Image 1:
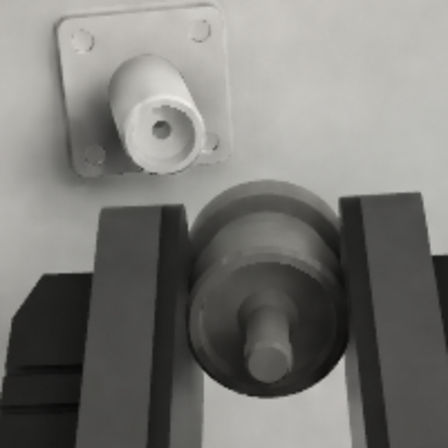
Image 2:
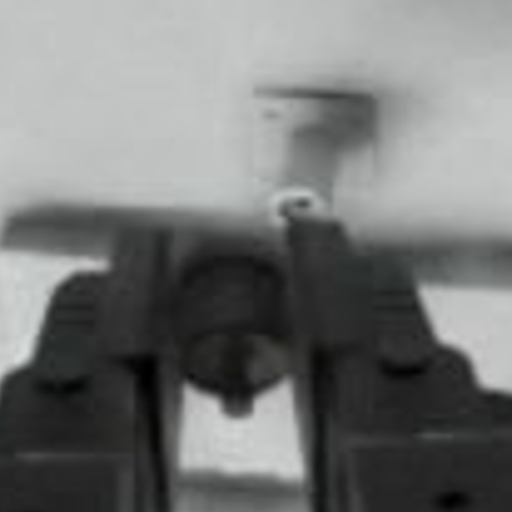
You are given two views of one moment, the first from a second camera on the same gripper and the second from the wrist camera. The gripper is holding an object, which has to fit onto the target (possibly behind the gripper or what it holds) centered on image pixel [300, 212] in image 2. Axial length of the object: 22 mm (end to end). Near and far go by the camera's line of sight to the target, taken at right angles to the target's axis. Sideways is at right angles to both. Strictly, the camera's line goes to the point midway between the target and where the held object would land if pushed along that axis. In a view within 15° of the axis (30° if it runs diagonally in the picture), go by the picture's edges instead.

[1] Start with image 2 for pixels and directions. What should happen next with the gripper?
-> Tilt the object's back end 10° left, pivoting on its leading end. Move the object 7 mm right and 4 mm to the far side. Then slide it straight on.
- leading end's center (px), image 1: (267, 256)
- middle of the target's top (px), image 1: (164, 136)
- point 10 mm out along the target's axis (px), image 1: (178, 169)
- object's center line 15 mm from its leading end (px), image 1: (267, 325)
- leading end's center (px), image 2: (231, 277)
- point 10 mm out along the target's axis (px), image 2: (292, 259)
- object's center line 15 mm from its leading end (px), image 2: (235, 365)
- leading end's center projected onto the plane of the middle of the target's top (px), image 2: (254, 178)
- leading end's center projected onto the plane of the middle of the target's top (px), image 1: (231, 181)

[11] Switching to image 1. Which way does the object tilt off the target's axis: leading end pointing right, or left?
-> right
